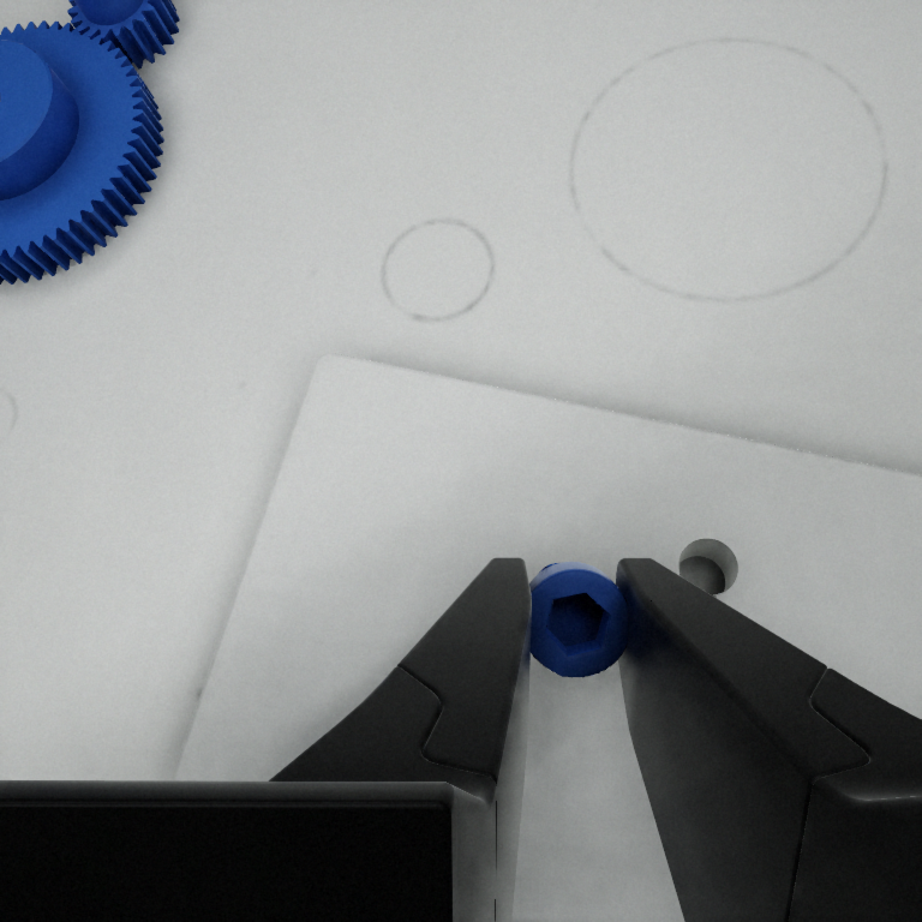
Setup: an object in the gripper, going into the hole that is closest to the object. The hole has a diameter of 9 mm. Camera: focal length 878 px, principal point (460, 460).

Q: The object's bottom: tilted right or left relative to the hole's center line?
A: Left
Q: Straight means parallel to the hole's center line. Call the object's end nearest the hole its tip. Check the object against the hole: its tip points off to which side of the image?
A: Left
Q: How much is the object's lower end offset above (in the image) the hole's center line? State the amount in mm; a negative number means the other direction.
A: -5.0
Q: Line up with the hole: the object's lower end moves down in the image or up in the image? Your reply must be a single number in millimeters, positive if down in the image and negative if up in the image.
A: -5.0
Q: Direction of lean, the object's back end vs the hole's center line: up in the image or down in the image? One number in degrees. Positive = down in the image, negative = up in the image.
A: 17
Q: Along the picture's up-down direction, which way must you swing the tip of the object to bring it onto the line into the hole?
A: Downward
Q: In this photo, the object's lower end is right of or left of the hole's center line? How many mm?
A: Left, 23.2 mm
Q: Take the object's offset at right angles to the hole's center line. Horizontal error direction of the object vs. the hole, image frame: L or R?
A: L
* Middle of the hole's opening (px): (708, 566)
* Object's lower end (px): (559, 589)
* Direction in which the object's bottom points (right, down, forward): [0.04, 0.01, 1.00]
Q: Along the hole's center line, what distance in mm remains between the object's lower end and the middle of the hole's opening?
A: Can't tell exactly when looking along the axis: roughly 5 to 21 mm. A side view would settle it.
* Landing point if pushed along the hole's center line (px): (562, 601)
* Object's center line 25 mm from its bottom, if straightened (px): (551, 556)
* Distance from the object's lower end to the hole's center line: 23.7 mm
